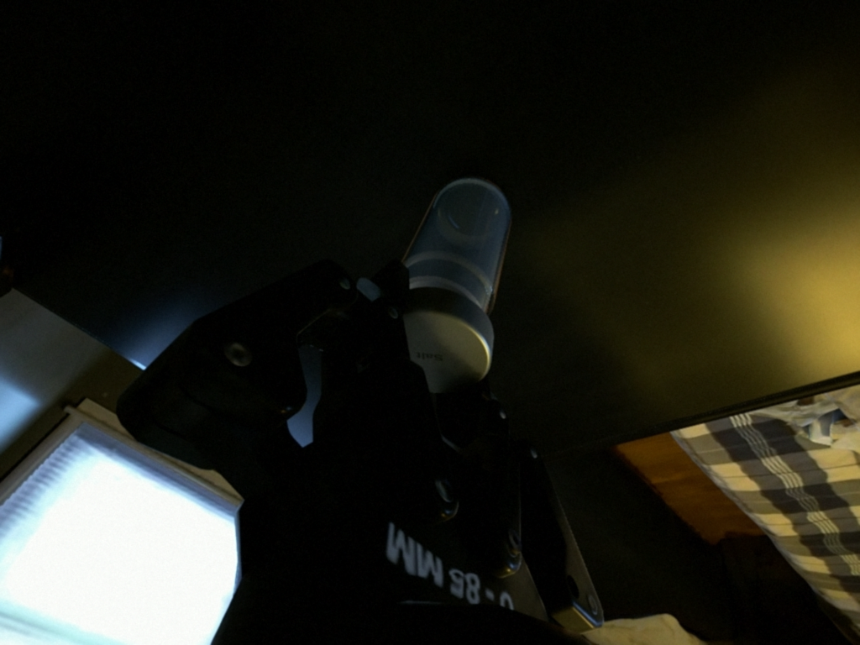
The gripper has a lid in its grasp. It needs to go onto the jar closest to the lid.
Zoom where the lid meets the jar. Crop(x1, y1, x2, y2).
crop(340, 210, 530, 400)
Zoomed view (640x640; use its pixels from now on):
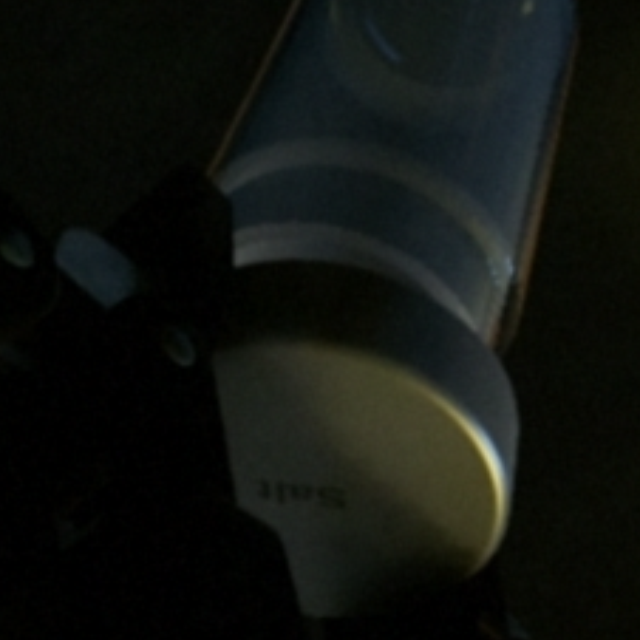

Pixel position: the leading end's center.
(323, 409)

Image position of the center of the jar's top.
(343, 296)

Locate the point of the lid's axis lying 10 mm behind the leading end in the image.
(307, 472)

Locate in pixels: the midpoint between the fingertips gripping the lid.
(286, 343)

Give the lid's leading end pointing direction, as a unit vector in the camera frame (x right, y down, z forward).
[0.18, -0.67, 0.72]

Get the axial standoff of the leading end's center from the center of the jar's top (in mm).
19.7 mm

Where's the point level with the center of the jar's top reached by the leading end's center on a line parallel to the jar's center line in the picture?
(359, 301)

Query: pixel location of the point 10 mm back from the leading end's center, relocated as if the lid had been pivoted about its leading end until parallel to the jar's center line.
(302, 471)

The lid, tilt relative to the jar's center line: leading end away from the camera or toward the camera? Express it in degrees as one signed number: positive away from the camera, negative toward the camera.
1

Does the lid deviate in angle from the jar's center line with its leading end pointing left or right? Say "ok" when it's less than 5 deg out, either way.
ok

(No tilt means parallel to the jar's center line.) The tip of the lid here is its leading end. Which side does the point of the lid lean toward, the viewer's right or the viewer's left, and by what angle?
The viewer's left, 3°

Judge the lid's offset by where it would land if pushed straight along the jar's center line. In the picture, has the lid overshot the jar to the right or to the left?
It has overshot to the right.

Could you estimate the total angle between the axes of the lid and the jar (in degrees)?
3 deg
